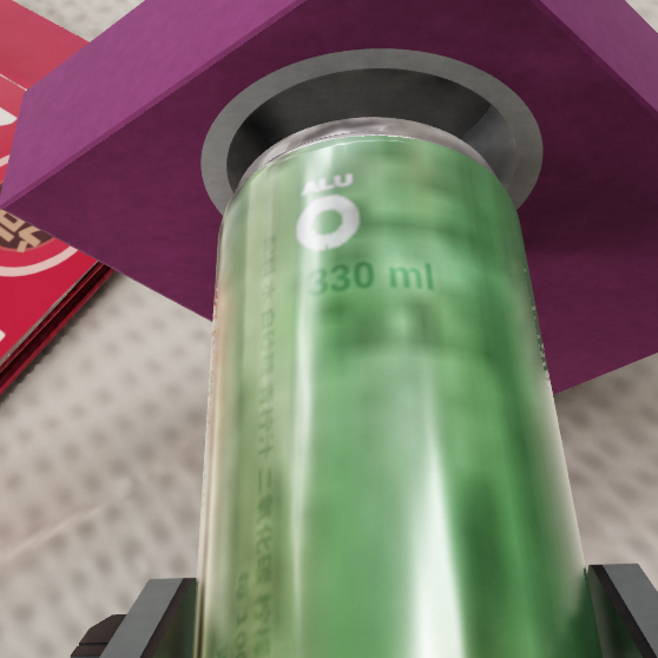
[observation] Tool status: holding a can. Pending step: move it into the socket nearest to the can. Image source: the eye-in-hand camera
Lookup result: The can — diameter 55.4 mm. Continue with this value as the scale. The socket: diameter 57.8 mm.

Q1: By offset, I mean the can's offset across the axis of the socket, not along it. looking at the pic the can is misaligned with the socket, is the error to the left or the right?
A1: to the left
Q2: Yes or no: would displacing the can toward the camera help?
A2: No
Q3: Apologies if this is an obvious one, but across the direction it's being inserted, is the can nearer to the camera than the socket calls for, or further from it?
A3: nearer
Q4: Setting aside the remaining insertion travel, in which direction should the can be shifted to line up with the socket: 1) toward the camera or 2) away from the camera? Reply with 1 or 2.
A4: 2
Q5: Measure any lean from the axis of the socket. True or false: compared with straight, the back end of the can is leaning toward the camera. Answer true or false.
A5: true
